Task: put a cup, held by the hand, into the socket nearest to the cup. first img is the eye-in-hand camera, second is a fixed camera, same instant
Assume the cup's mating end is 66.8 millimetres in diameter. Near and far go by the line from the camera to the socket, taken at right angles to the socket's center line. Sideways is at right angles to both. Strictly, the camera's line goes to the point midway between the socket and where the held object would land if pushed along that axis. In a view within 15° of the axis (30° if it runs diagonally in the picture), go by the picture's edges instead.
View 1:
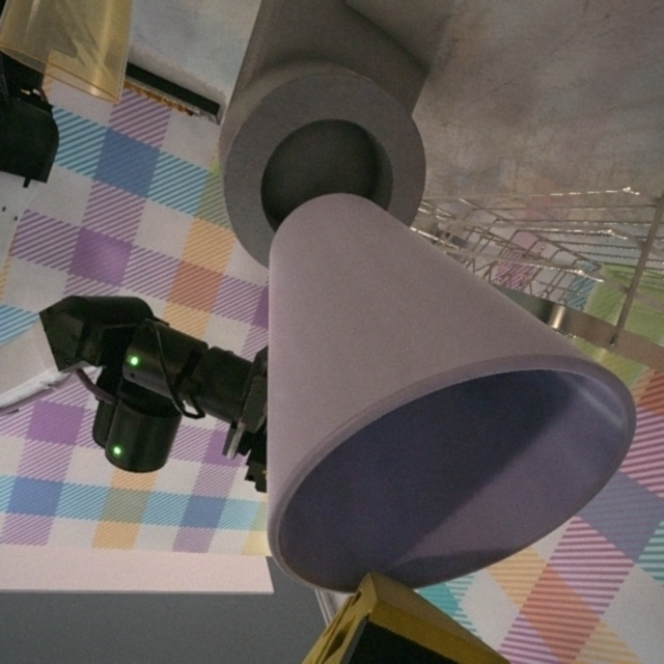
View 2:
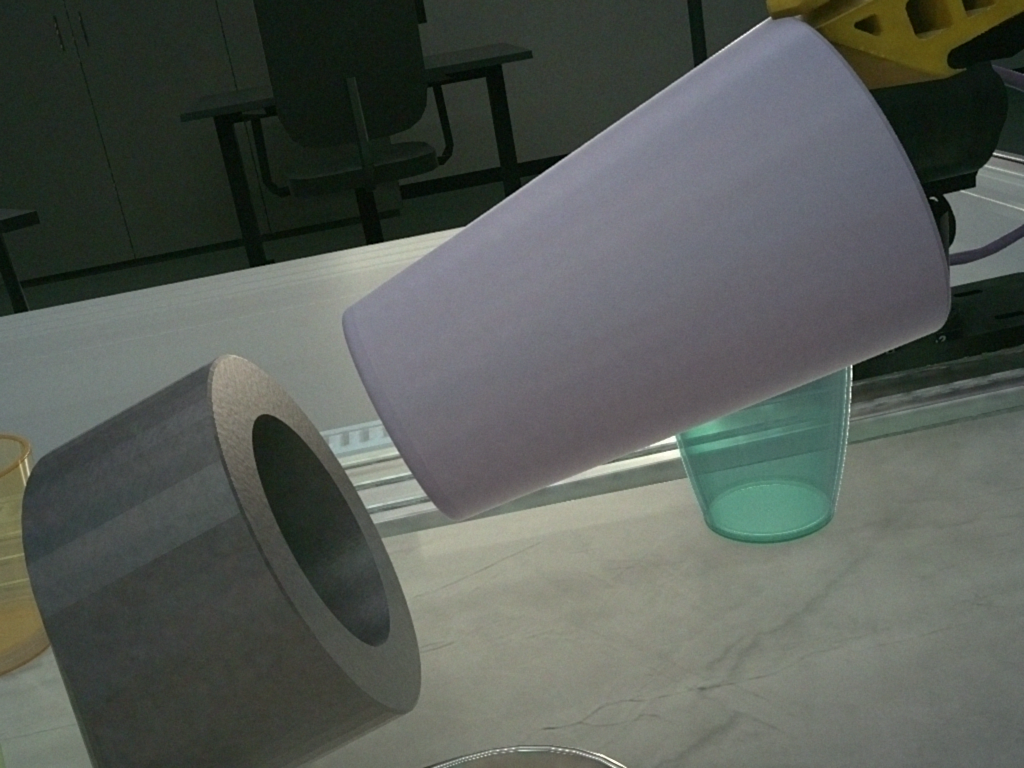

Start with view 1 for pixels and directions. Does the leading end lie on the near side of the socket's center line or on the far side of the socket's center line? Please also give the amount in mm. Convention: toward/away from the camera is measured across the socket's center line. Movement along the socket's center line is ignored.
13.2 mm to the far side
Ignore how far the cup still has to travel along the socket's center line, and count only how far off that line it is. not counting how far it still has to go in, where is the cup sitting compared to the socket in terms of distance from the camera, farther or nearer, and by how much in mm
farther, 13.2 mm
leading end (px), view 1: (334, 256)
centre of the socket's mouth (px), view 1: (328, 193)
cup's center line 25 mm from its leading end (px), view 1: (347, 283)
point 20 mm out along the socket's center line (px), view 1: (338, 208)
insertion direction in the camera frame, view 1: [-0.24, -0.61, 0.76]
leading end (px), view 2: (399, 417)
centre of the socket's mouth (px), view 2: (324, 528)
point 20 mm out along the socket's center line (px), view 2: (389, 492)
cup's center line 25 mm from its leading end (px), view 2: (485, 371)
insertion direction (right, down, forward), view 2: [-0.88, 0.48, 0.08]
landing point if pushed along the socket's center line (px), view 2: (286, 479)
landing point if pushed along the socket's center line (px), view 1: (319, 227)
